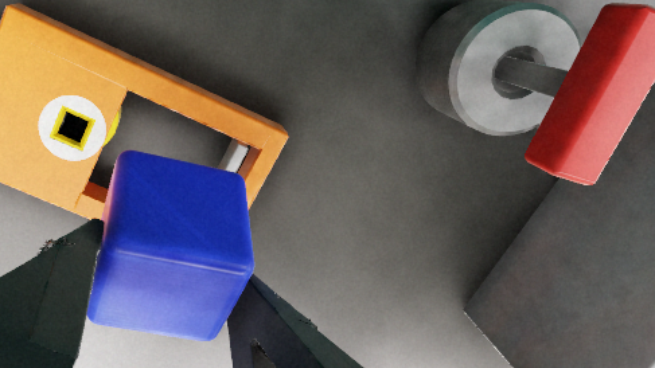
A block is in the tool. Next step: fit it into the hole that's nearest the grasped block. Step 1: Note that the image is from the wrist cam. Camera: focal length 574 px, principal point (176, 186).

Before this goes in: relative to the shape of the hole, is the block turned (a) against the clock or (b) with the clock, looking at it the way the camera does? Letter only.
a

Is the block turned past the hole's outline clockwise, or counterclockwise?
counterclockwise

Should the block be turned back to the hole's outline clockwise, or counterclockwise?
clockwise

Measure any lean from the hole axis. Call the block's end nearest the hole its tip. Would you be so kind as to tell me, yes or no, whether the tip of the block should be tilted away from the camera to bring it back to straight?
Yes
